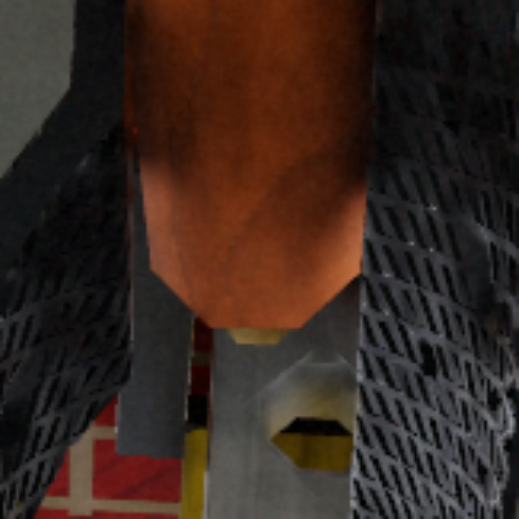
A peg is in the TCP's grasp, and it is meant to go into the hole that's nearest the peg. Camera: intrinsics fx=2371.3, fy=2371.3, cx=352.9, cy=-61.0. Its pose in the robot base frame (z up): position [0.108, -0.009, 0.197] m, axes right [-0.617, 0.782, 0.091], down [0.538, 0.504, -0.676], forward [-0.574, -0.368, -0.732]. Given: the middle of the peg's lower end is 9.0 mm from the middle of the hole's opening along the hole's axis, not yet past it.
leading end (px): (258, 323)
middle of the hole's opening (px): (322, 418)
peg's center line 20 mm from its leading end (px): (256, 204)
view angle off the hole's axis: 31.6°
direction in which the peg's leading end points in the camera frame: [-0.03, 0.51, 0.86]
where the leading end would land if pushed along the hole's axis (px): (250, 393)
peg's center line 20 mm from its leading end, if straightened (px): (278, 145)
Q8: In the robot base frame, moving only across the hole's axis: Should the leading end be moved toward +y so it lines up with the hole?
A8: yes
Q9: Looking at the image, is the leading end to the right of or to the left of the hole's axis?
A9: left
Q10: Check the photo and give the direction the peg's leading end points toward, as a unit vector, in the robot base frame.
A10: [-0.21, -0.08, -0.97]
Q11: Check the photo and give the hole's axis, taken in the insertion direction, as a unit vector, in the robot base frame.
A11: [0.00, 0.00, -1.00]
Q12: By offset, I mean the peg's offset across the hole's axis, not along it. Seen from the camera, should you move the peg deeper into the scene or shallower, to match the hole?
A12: Shallower
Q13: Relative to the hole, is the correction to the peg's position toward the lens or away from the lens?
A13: Toward the lens
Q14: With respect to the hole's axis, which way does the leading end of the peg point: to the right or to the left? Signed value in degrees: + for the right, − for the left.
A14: 2.3
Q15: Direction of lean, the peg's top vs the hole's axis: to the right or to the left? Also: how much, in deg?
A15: left, 2.3°
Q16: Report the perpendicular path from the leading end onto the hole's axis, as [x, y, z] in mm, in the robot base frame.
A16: [-1.9, 5.1, 0.0]
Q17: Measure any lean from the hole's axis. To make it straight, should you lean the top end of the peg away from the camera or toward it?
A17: away
